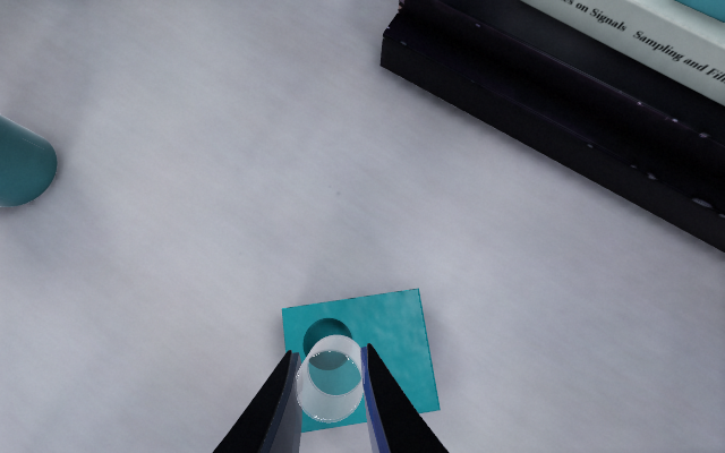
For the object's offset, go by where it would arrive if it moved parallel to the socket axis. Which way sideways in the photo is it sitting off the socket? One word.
right
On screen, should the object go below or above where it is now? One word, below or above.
above
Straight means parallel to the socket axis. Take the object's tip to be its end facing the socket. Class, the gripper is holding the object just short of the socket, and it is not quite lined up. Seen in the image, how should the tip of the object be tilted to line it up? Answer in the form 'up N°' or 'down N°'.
down 3°
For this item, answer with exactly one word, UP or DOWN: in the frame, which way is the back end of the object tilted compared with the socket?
DOWN
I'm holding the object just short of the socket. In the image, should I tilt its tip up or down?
Down
